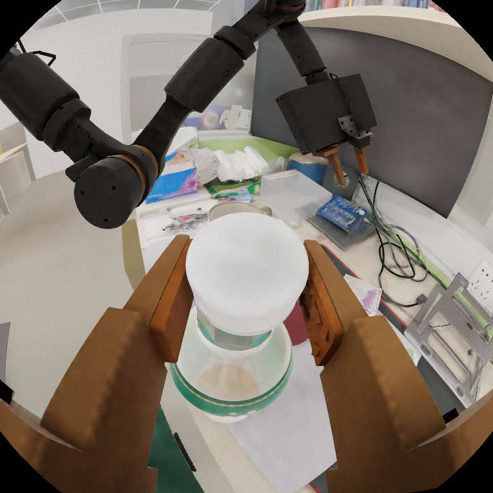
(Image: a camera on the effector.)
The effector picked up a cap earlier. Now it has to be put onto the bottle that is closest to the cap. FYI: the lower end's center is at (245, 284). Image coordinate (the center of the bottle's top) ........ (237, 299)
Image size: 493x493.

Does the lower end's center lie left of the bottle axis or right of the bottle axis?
Right
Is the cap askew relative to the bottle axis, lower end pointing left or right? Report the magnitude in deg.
Right, 2.2°
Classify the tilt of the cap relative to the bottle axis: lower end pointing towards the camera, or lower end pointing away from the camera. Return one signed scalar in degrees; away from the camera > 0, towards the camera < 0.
14.7
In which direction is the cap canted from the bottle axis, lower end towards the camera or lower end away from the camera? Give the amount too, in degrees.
Away, 14.7°
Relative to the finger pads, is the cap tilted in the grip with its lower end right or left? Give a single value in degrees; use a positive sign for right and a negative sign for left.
0.4
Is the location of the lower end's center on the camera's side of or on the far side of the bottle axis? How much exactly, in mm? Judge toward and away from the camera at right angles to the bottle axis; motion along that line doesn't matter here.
Far side, 2.4 mm
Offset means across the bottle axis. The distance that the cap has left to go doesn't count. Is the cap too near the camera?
No
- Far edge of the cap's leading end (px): (251, 243)
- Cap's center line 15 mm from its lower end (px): (247, 257)
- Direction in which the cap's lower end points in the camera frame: [-0.04, 0.58, 0.82]
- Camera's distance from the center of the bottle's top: 6.4 cm
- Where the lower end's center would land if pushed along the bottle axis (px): (244, 293)
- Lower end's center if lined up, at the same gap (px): (238, 290)
